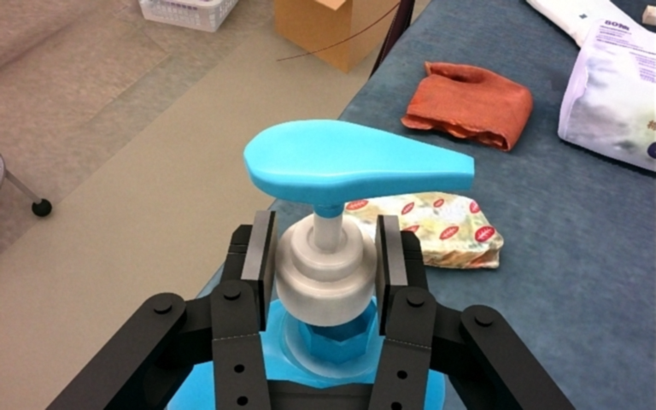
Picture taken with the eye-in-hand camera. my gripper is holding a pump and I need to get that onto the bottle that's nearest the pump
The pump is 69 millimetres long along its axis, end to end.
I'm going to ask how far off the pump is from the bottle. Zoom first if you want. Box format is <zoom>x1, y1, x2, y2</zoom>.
<zoom>160, 90, 480, 410</zoom>
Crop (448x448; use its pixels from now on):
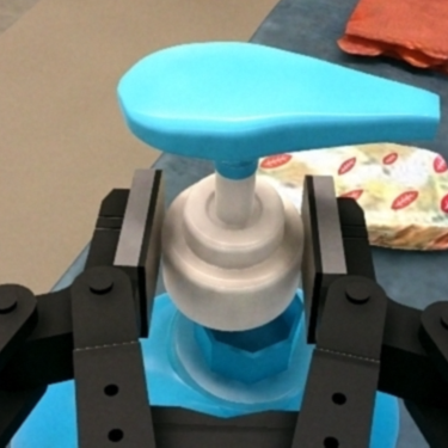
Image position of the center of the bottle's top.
(249, 307)
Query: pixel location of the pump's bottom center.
(231, 270)
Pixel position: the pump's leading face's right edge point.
(299, 275)
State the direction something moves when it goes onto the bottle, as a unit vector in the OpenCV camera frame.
[-0.04, 0.65, 0.76]
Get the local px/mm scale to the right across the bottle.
3.7
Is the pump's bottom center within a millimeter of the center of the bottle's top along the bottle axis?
no
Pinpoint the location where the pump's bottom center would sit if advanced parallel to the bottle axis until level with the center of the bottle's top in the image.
(229, 299)
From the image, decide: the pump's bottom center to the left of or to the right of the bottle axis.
left
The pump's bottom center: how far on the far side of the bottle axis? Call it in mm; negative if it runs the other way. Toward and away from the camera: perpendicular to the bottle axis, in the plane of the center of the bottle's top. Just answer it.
2
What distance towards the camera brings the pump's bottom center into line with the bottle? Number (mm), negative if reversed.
2
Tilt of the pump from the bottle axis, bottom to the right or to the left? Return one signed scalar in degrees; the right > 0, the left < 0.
1
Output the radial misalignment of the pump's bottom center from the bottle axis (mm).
6 mm
